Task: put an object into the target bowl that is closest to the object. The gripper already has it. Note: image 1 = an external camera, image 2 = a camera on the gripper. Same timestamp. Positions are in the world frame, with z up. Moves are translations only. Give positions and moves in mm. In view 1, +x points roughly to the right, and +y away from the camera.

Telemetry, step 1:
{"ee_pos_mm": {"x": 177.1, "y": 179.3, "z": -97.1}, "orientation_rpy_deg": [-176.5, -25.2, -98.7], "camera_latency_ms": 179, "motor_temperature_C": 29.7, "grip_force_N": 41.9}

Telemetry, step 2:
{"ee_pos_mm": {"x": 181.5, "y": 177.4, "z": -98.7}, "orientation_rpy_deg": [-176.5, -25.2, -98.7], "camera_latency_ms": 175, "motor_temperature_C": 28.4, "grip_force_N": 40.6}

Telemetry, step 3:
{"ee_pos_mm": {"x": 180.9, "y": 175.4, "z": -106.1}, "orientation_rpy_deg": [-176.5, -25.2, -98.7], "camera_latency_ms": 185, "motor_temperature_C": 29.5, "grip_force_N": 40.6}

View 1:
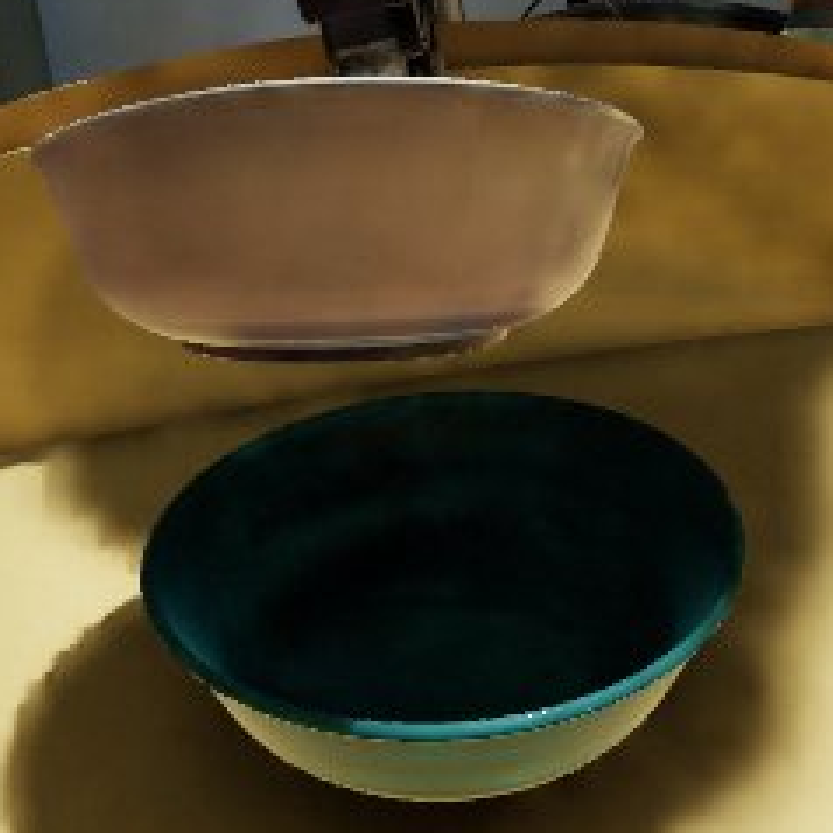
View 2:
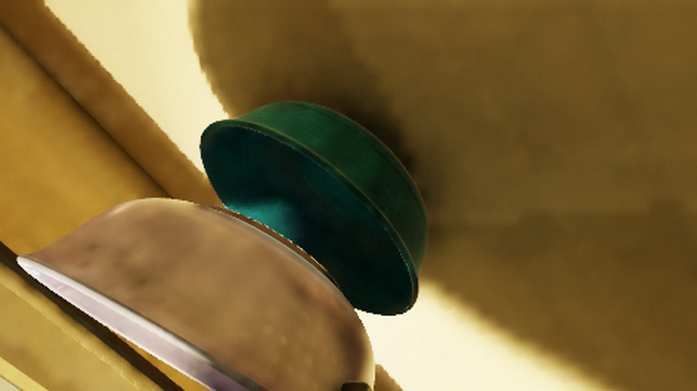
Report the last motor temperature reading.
29.5 C
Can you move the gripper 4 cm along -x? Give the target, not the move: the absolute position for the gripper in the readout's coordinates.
{"x": 140.9, "y": 175.4, "z": -106.1}
